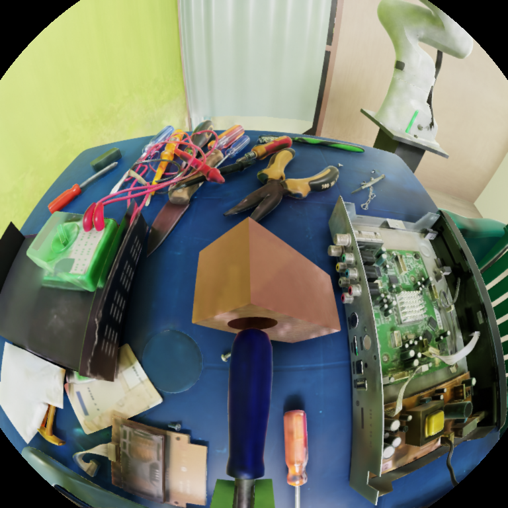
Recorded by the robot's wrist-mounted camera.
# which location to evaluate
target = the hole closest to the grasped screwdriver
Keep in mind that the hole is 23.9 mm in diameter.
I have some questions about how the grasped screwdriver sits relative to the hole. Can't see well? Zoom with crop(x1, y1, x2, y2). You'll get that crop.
crop(130, 278, 360, 508)
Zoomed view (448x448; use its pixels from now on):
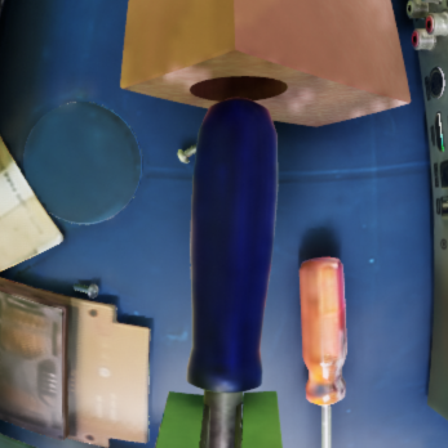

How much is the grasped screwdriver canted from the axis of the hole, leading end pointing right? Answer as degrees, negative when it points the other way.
4

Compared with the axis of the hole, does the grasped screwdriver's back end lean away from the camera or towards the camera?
Towards

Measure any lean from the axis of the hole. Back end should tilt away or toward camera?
away

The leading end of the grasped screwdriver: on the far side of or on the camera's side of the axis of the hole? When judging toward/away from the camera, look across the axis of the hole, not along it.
Far side

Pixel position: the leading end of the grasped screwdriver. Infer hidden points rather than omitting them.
(239, 102)

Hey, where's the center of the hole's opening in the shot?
(238, 90)

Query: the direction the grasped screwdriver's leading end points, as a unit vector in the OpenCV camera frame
[0.04, -0.74, 0.68]

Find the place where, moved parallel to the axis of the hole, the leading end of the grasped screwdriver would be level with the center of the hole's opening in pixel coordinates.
(239, 93)
